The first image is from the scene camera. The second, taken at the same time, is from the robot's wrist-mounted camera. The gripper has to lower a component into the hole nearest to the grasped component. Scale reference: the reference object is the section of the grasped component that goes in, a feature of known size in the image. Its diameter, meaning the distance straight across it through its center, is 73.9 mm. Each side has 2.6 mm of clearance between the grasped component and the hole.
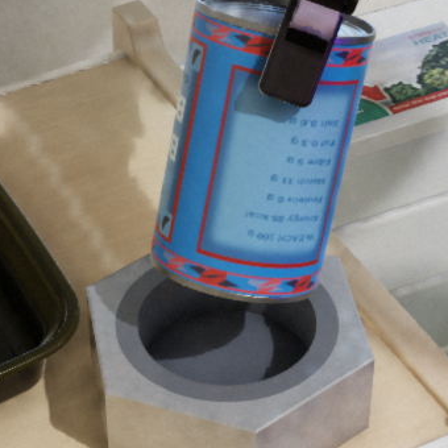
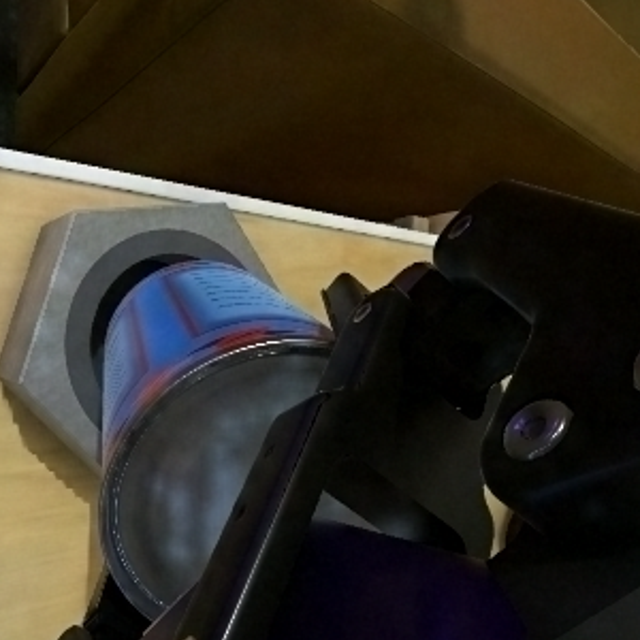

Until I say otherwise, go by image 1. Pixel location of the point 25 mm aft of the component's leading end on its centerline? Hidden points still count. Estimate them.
[244, 216]
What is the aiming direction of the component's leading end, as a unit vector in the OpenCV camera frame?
[-0.17, 0.91, 0.37]
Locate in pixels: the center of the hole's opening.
[226, 321]
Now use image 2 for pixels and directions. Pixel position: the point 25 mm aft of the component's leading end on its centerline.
[212, 377]
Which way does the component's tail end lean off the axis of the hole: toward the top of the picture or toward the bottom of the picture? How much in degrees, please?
15 degrees down
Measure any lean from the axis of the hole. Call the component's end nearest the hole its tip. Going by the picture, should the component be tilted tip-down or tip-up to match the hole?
tip-down
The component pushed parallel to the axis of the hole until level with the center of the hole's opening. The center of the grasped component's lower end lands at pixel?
[171, 353]
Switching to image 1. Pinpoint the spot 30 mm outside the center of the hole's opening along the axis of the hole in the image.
[227, 270]
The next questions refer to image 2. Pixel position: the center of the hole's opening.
[180, 348]
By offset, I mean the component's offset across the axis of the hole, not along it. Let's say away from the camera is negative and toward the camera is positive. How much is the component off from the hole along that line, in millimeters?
+4 mm
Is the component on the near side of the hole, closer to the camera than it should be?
Yes
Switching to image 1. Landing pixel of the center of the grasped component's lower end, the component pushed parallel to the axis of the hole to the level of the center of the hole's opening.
[232, 315]
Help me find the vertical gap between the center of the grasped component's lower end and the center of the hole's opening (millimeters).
26
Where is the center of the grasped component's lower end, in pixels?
[233, 271]
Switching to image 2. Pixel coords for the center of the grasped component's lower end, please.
[201, 357]
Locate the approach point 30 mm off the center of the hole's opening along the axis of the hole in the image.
[216, 351]
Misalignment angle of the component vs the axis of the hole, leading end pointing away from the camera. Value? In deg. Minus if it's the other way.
20
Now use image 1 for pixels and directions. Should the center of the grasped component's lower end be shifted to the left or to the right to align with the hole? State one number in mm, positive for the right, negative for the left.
-3
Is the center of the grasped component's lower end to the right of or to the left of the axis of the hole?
right
